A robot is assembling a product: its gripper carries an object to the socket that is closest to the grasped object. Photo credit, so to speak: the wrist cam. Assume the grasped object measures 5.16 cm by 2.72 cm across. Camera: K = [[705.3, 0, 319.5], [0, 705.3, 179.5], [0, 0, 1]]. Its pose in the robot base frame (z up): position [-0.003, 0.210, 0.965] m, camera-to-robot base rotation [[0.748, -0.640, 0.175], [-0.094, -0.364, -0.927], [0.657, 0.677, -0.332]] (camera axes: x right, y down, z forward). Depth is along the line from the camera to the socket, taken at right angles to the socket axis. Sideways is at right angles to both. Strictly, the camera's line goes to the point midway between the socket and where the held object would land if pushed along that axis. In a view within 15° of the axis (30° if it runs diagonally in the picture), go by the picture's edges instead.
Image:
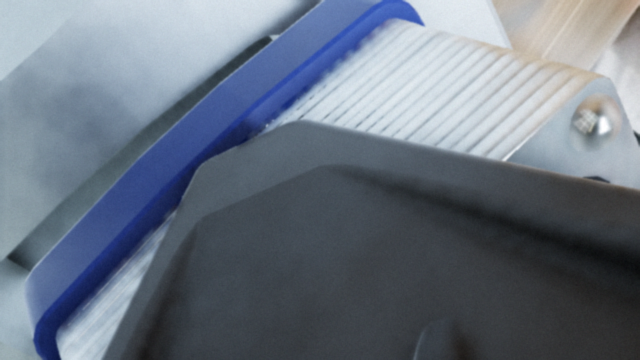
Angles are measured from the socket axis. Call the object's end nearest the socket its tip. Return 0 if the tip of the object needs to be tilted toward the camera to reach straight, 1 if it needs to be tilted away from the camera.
0
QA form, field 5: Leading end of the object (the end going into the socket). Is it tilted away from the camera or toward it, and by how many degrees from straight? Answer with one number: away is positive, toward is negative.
10°
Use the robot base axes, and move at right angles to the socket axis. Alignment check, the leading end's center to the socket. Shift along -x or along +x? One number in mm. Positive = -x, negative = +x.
9.3
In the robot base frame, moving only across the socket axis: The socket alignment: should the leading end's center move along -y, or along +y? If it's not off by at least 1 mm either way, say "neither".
-y
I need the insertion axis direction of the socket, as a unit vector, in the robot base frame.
[0.12, -0.45, -0.88]
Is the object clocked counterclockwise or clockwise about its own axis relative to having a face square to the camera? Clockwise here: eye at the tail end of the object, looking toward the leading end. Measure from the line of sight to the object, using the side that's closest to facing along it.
Clockwise
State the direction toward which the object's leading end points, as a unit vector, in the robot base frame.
[0.02, -0.60, -0.80]
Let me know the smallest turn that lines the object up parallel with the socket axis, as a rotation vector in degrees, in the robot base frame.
[9, -5, 4]
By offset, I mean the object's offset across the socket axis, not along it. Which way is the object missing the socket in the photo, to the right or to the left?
It's missing it to the right.
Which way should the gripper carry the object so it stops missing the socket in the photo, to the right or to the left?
It should carry it to the left.
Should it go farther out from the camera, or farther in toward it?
Farther out from the camera, 4.3 mm.
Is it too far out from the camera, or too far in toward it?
Too far in toward the camera, 4.3 mm.
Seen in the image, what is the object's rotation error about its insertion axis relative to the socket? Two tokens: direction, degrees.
clockwise 2
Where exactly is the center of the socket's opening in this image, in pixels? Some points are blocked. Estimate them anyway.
[179, 222]
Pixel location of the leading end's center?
[246, 192]
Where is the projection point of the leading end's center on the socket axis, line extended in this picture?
[197, 254]
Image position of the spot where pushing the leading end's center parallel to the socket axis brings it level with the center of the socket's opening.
[225, 164]
